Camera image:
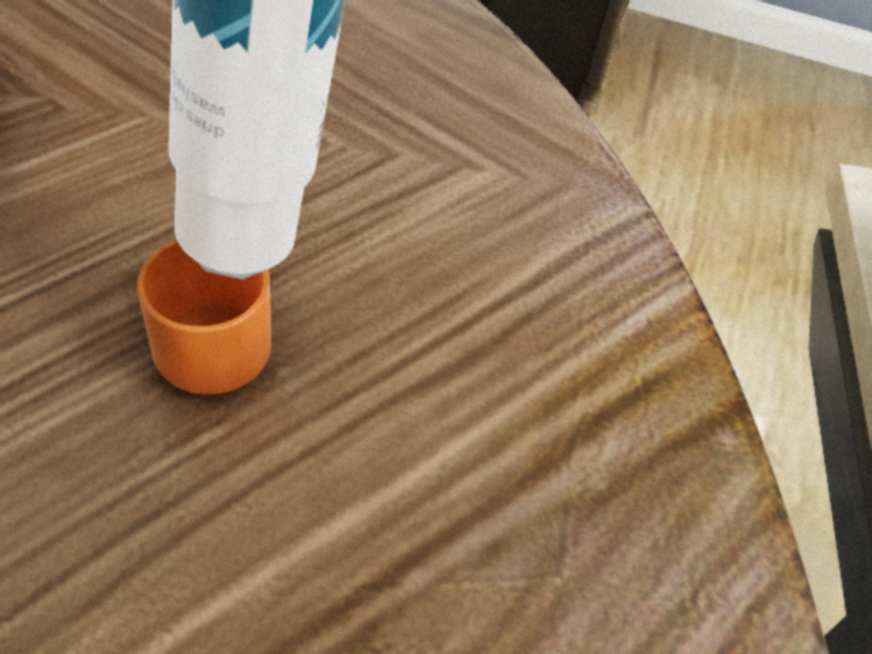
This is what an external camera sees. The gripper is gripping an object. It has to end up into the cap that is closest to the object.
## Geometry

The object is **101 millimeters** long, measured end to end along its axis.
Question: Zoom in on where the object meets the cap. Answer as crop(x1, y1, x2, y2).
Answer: crop(90, 20, 520, 450)
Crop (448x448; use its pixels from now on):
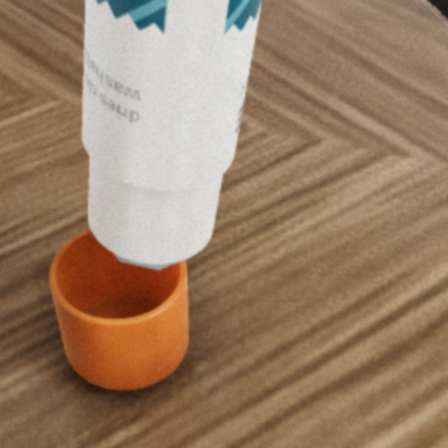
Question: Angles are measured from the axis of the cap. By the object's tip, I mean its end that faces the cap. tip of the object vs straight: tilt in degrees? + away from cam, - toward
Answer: -2°
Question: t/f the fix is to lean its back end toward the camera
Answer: true
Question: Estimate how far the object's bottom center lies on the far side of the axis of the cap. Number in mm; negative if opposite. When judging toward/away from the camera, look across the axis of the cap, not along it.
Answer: 1.9
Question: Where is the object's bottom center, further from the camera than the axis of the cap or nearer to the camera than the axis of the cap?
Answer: Further
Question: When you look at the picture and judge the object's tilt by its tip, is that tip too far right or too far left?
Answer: The tip is too far left.
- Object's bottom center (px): [150, 233]
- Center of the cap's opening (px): [118, 271]
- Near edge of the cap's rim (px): [123, 319]
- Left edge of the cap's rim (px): [55, 276]
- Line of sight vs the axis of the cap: 41°
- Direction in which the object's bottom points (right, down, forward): [-0.23, 0.64, 0.73]
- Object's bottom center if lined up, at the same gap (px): [115, 244]
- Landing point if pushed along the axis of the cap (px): [152, 260]
